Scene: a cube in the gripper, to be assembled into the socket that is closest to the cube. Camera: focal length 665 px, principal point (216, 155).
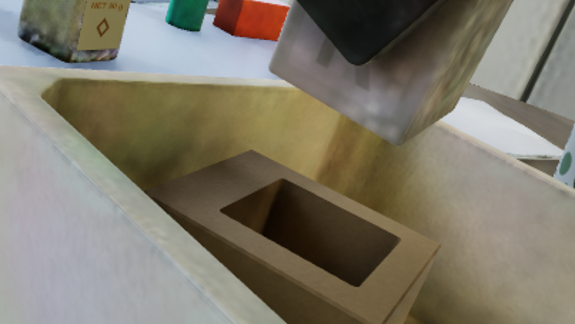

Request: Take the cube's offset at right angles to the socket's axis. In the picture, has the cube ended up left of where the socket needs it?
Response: Yes
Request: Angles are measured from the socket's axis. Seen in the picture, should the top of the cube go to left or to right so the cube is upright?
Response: left
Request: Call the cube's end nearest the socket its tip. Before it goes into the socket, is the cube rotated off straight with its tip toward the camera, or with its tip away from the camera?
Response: It's rotated with its tip away from the camera.
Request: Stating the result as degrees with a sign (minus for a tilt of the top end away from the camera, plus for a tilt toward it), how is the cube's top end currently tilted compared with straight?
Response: +9°
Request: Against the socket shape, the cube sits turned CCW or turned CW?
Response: CW
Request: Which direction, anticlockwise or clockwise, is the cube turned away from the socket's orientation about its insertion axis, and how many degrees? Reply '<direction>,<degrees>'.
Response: clockwise,4
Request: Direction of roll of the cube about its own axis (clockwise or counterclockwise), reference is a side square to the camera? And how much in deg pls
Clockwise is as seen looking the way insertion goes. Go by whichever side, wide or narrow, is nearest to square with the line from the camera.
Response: clockwise, 17°
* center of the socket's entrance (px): (314, 225)
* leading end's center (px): (362, 92)
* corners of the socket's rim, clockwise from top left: (217, 210), (282, 177), (402, 239), (357, 288)
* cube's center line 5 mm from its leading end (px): (372, 70)
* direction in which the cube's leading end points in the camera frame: [-0.28, 0.81, 0.51]
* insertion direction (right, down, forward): [-0.29, 0.89, 0.36]
